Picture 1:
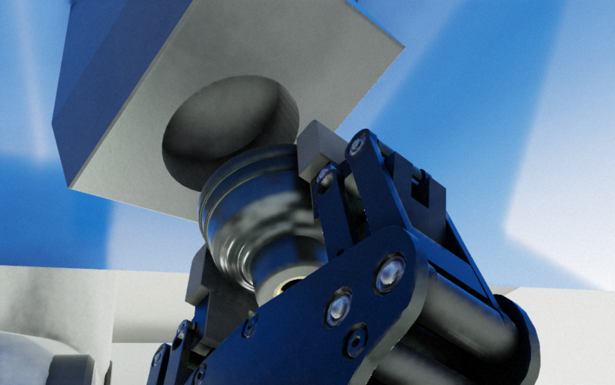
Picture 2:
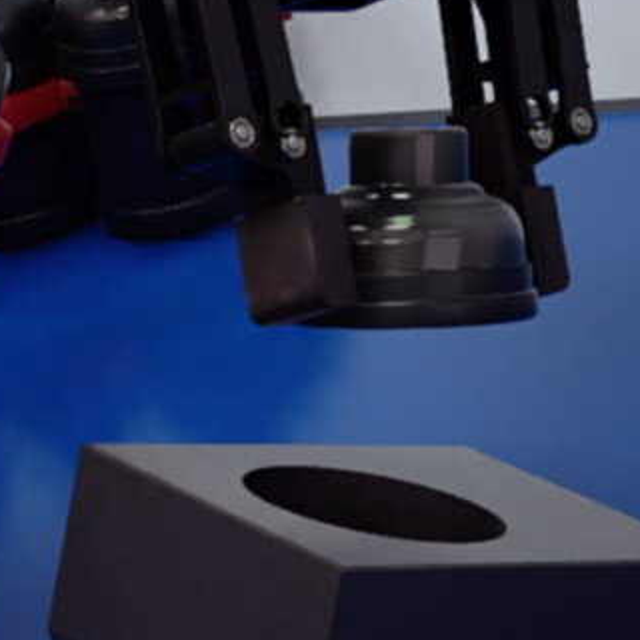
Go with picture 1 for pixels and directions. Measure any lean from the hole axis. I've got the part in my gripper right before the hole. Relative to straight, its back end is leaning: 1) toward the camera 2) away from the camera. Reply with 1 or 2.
1

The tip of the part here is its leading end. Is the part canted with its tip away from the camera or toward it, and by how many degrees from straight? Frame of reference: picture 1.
Tip away from the camera, 8.3°

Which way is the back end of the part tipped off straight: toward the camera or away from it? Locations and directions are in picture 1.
The back end is tipped toward the camera.

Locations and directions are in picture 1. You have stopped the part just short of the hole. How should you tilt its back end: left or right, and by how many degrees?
Right, 10.7°

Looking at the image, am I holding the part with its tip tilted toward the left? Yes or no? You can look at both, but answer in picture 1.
No

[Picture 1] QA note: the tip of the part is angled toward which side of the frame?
Right
